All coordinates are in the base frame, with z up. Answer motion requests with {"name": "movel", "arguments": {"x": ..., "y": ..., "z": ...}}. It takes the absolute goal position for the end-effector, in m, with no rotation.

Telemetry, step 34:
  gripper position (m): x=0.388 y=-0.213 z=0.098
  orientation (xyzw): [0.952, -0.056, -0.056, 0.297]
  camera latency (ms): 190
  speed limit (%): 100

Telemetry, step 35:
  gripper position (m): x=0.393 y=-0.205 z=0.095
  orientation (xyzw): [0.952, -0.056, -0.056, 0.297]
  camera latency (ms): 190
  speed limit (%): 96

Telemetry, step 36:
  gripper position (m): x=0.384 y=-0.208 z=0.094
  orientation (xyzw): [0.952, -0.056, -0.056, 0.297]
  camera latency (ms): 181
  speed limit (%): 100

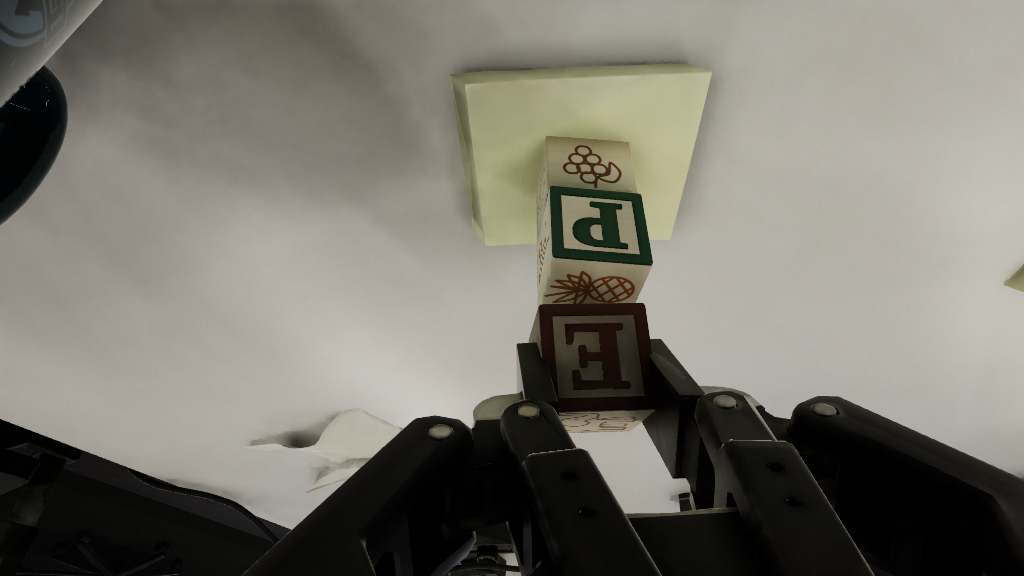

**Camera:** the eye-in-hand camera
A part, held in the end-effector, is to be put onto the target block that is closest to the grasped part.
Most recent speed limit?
100%
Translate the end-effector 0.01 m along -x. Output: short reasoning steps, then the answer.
Now at x=0.384 y=-0.208 z=0.094
Move by x=-0.010 y=0.000 z=0.000
x: 0.384 - 0.010 = 0.374
y: -0.208 + 0.000 = -0.208
z: 0.094 + 0.000 = 0.094
Final answer: {"name": "movel", "arguments": {"x": 0.374, "y": -0.208, "z": 0.094}}
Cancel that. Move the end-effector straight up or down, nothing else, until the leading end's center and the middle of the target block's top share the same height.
{"name": "movel", "arguments": {"x": 0.384, "y": -0.208, "z": 0.083}}
